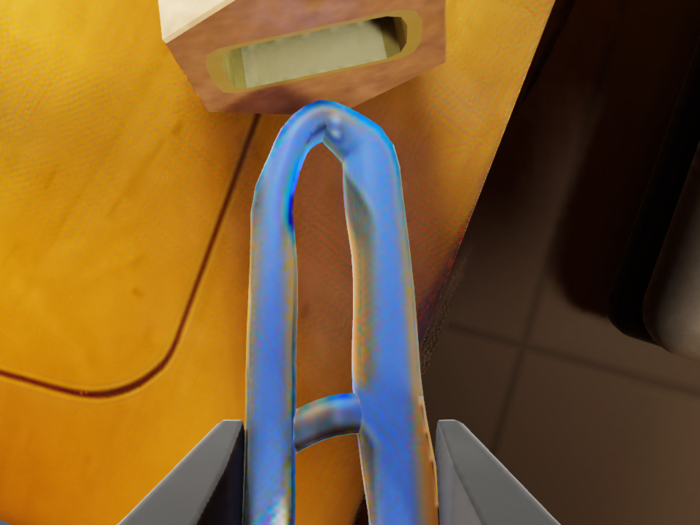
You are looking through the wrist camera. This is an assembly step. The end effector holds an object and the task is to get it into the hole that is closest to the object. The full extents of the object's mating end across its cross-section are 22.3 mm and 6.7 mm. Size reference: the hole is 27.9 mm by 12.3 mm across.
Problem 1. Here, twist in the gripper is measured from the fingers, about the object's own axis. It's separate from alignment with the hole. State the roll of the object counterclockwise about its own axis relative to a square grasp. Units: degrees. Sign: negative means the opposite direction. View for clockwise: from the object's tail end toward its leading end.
-1
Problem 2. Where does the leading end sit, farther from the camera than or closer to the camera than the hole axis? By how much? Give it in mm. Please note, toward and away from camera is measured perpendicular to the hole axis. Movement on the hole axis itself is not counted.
0 mm
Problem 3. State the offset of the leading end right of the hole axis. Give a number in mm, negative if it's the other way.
0
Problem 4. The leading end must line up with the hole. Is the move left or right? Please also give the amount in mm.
0 mm
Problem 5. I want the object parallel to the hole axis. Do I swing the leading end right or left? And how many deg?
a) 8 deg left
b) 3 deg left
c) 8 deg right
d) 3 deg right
a
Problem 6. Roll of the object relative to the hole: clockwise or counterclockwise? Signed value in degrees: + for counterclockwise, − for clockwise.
-8
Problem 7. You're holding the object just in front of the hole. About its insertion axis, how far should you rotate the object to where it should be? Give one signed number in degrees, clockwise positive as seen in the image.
-8°
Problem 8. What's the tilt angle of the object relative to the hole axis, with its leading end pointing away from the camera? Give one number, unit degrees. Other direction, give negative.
-6
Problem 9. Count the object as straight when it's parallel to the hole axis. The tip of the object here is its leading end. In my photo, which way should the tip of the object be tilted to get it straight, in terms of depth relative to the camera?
Away from the camera
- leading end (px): (324, 105)
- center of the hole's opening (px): (315, 53)
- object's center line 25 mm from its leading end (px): (328, 275)
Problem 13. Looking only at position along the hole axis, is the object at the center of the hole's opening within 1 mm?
no
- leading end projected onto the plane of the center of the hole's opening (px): (315, 54)
